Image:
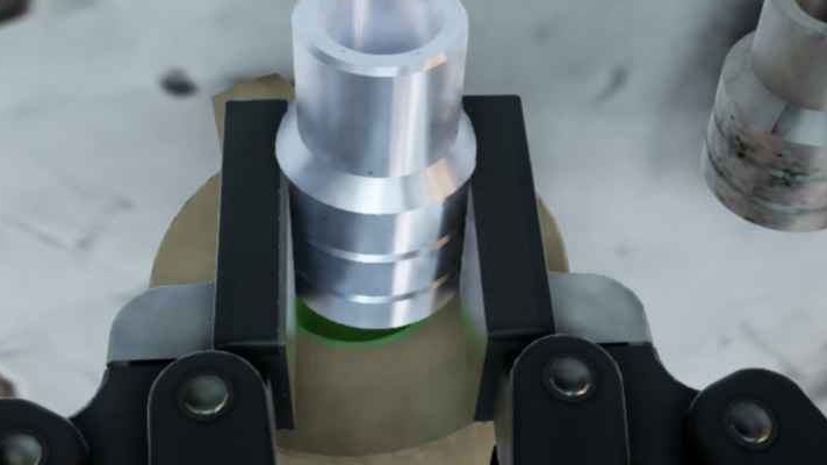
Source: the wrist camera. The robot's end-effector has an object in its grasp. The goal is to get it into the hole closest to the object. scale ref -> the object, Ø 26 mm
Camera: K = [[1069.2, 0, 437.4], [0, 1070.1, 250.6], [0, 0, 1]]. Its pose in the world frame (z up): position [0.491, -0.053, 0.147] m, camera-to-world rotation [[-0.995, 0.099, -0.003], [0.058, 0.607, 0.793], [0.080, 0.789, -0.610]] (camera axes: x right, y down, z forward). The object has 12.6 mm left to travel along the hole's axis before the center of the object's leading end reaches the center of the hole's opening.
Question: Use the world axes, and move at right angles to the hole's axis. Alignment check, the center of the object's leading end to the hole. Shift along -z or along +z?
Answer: -z
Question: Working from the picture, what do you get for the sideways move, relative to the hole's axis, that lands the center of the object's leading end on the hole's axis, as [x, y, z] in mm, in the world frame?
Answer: [3.0, -0.1, -7.9]
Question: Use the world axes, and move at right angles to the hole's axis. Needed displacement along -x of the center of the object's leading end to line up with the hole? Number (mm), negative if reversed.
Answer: -3
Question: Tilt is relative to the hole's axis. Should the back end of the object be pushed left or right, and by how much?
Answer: Left, 5.0°
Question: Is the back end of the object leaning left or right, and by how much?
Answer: Right, 5.0°
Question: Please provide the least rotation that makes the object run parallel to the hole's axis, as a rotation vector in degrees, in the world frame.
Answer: [-3, 0, 5]
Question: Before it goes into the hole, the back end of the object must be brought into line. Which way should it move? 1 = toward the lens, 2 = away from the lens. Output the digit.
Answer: 1
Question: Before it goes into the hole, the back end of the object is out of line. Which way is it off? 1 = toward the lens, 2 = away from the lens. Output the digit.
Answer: 2
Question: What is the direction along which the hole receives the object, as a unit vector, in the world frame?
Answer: [0.04, 1.00, 0.00]
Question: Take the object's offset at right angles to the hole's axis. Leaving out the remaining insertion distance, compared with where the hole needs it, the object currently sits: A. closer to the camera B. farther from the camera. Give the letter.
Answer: A
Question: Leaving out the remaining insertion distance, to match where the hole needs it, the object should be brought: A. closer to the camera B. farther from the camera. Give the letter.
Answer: B
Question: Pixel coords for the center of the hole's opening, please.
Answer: (359, 269)
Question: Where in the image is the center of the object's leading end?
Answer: (375, 259)
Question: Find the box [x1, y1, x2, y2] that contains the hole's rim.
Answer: [273, 203, 444, 341]
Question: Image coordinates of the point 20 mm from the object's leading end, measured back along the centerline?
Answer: (377, 157)
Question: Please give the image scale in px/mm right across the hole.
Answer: 6.4
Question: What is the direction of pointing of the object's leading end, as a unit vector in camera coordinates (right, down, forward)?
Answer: [-0.06, 0.66, 0.75]
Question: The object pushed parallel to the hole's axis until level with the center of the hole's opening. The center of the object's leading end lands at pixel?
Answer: (380, 309)
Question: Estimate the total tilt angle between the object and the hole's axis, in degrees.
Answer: 5.9 degrees
